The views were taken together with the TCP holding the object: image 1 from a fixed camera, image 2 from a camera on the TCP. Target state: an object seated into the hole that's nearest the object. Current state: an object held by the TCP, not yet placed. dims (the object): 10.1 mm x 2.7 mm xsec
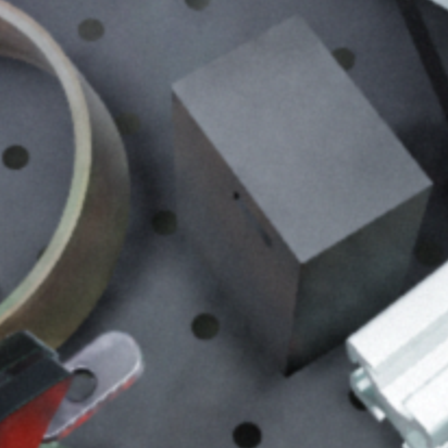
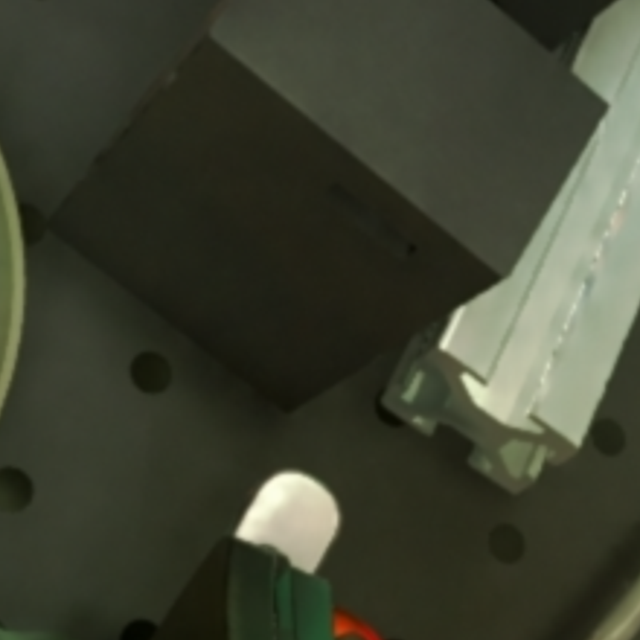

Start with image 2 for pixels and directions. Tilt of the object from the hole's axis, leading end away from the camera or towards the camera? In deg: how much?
Towards, 9.0°
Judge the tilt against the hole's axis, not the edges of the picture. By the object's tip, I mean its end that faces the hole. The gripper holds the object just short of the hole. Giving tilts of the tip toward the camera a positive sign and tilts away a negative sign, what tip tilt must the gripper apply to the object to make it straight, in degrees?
-9.0°
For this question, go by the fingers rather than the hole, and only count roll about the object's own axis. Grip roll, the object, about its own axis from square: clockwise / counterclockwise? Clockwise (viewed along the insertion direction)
Counterclockwise
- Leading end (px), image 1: (136, 343)
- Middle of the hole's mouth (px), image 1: (252, 219)
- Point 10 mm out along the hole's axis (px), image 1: (205, 247)
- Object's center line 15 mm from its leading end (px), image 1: (65, 397)
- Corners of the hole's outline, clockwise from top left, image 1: (234, 189), (271, 239), (270, 249), (233, 200)
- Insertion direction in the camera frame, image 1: [0.83, -0.51, 0.23]
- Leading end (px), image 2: (314, 479)
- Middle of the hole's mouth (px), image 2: (368, 221)
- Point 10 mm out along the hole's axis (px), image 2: (326, 287)
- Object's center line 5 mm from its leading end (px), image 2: (290, 520)
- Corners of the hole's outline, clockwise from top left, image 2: (319, 195), (336, 181), (418, 248), (400, 261)
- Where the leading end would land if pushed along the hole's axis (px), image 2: (444, 267)
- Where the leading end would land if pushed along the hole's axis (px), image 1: (282, 254)
